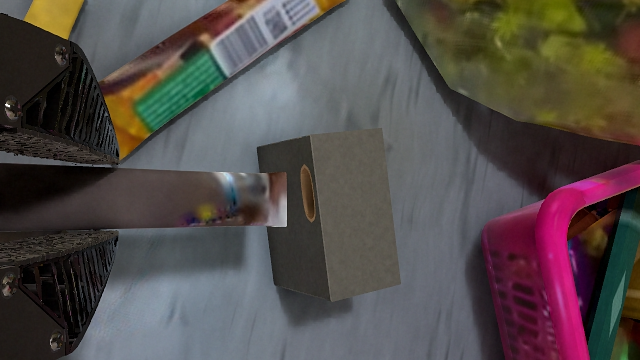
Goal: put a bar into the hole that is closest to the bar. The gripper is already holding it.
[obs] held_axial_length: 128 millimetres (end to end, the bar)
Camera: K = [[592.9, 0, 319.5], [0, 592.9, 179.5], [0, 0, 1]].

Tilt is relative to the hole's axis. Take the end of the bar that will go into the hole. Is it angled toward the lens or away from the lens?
Away from the lens
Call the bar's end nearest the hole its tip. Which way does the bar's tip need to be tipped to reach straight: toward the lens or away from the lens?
Toward the lens, by 10°.
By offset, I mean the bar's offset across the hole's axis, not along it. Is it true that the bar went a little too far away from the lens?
No
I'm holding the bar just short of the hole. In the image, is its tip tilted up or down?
Down
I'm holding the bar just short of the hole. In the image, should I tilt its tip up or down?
Up
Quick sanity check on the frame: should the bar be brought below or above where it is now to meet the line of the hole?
Above
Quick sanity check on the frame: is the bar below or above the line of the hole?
Below
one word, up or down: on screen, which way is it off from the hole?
down
